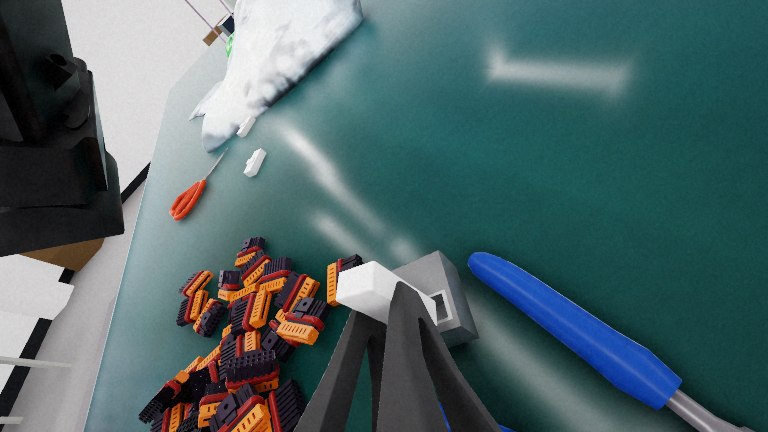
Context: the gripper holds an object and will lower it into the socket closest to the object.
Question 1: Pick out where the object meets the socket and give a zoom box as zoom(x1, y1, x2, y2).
zoom(330, 242, 520, 432)
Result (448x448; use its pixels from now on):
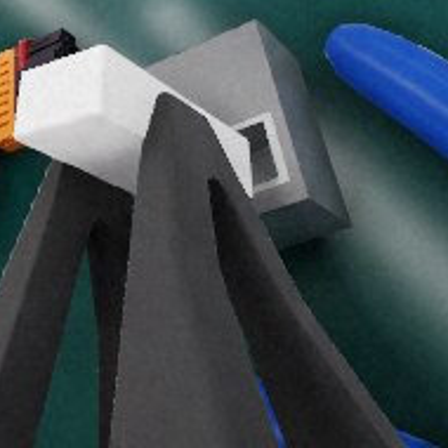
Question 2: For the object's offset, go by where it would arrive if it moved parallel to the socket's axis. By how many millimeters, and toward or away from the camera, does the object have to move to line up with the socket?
8.0 mm away from the camera.
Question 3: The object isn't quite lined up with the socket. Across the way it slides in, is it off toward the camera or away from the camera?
toward
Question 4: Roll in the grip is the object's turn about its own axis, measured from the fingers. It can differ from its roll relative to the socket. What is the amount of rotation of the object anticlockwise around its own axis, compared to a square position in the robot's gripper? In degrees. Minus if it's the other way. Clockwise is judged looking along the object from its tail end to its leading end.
-8
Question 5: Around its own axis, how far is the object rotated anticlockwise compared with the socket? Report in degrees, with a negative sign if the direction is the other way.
-9
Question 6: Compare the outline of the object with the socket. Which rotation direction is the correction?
Counterclockwise
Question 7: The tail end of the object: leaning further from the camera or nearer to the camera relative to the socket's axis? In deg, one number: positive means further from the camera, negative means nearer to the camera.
5
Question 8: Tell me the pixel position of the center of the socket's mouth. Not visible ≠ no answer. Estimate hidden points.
(232, 162)
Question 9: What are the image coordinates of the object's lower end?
(213, 178)
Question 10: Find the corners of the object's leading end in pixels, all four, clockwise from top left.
(175, 158), (250, 140), (255, 200), (176, 215)
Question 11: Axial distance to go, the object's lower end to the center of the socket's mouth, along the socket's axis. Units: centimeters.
1.81 cm
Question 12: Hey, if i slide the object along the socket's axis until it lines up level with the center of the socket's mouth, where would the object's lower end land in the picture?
(250, 199)
